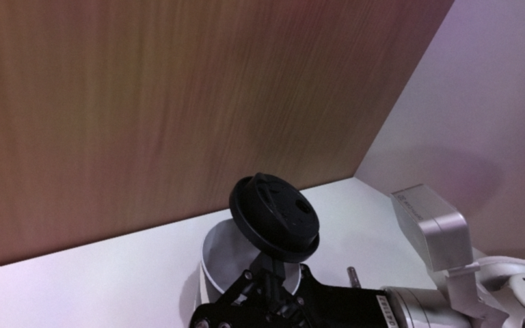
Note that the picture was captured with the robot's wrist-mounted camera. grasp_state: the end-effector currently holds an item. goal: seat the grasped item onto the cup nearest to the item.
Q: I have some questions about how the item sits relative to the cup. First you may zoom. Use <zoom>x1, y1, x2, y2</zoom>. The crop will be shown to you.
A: <zoom>180, 118, 390, 328</zoom>
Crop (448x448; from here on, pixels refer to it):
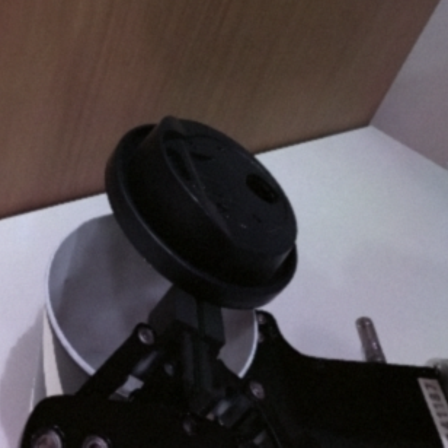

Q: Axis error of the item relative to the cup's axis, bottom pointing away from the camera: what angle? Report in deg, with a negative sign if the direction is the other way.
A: +1

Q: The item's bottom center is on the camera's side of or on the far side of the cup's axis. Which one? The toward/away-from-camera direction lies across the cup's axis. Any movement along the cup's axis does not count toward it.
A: far side

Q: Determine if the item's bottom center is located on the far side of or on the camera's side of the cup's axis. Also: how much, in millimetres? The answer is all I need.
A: 23.3 mm to the far side

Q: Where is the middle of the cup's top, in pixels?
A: (156, 287)

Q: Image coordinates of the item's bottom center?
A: (199, 209)

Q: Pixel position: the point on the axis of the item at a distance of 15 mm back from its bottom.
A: (218, 185)

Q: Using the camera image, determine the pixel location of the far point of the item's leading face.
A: (219, 164)

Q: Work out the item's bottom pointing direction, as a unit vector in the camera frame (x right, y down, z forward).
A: [-0.51, 0.76, 0.40]

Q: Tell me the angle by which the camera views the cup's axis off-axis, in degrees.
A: 46

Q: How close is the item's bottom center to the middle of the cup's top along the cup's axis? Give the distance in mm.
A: 26.5 mm

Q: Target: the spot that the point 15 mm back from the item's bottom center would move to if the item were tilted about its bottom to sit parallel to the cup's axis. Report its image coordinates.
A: (211, 181)

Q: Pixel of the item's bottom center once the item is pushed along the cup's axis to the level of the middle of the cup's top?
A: (178, 254)

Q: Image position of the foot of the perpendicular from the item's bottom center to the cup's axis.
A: (178, 237)
